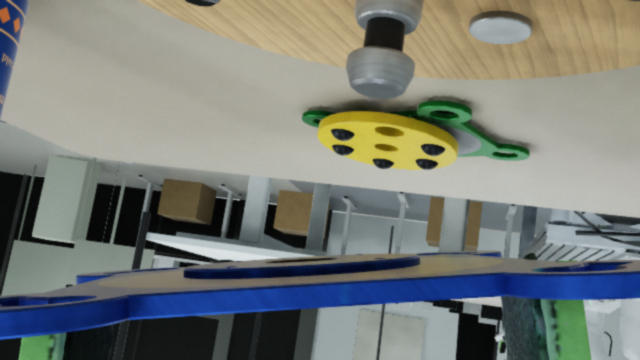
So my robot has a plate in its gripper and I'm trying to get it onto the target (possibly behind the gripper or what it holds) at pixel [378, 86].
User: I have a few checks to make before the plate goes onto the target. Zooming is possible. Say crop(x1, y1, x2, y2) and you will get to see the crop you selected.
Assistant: crop(140, 0, 470, 330)
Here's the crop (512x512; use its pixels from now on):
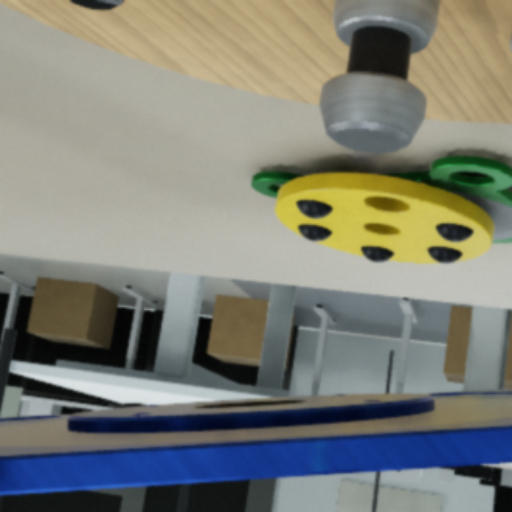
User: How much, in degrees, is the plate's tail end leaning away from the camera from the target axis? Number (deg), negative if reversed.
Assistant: 6
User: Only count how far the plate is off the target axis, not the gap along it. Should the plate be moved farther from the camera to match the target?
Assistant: No
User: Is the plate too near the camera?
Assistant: No
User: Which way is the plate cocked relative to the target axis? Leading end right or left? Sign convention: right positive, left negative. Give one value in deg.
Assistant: -12
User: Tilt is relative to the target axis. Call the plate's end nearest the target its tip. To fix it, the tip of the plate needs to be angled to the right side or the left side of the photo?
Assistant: It needs to be angled to the right side.
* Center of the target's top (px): [370, 134]
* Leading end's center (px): [251, 402]
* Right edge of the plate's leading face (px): [432, 392]
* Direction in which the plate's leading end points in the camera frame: [-0.05, -1.00, 0.08]
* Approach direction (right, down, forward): [0.15, -0.97, 0.18]
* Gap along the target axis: 0.0310 m
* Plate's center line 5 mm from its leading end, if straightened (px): [244, 445]
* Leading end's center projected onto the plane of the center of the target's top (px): [290, 148]
